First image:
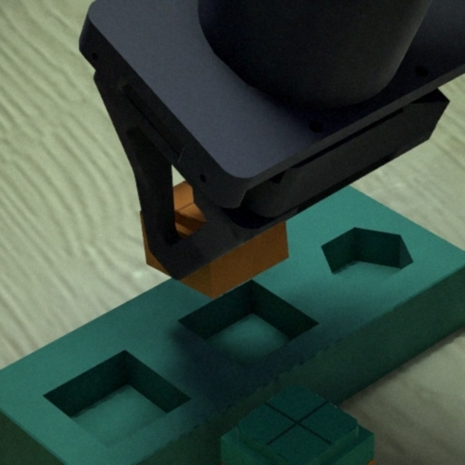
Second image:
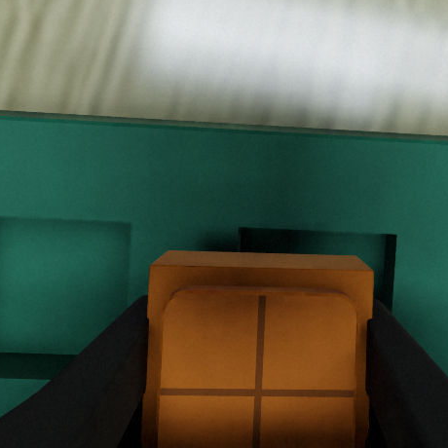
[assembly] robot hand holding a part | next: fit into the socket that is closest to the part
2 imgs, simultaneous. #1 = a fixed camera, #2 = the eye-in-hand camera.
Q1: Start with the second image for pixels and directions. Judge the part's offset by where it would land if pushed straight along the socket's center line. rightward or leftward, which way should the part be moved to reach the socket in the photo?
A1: rightward

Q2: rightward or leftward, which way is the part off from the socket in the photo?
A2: leftward

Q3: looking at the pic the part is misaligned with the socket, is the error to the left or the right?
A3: to the left

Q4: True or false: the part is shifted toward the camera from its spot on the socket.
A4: True

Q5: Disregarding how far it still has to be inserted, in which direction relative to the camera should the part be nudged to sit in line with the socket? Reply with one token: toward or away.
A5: away

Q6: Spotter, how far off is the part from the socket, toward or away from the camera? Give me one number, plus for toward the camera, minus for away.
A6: +2.6 mm

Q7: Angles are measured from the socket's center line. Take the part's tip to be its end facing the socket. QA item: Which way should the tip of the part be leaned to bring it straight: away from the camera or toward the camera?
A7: The tip should be leaned 6° toward the camera.

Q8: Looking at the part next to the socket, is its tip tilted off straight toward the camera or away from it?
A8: Its tip is tilted off away from the camera.

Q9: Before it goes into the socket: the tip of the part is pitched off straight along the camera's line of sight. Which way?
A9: Away from the lens

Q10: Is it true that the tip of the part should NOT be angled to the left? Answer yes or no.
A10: yes

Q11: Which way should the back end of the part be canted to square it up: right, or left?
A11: It should be canted left.

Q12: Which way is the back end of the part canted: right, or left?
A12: It's canted right.
